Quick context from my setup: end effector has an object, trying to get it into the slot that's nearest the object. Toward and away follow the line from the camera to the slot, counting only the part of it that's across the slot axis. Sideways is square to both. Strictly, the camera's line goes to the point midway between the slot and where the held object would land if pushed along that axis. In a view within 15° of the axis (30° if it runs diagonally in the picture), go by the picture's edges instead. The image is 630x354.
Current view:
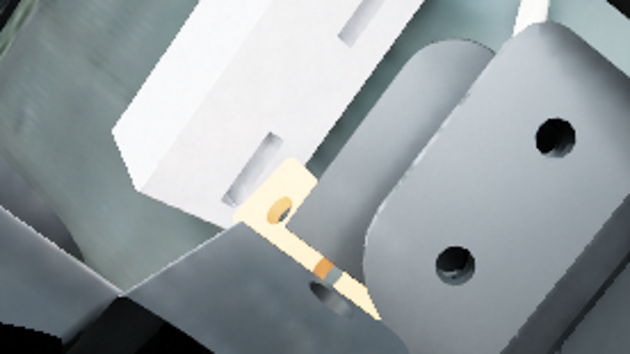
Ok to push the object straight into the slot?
No. Twist the object 10.4° counterclockwise, as seen from its tail end. Then slide it straight in.

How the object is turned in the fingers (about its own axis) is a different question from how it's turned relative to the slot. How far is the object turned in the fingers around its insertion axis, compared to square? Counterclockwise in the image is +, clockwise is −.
-9.3°

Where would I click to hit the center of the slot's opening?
(252, 170)

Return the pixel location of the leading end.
(266, 189)

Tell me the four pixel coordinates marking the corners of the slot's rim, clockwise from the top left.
(269, 130), (285, 140), (236, 208), (219, 201)

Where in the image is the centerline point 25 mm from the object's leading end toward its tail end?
(293, 223)

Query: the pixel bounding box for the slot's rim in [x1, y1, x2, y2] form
[219, 130, 285, 208]

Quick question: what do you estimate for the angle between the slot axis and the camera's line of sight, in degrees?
32.3

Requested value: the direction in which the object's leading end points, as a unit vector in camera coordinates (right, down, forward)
[-0.50, -0.46, 0.73]

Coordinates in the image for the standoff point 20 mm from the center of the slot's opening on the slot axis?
(272, 194)

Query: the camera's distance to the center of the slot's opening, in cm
20.7 cm

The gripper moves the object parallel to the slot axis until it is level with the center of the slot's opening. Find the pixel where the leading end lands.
(252, 171)
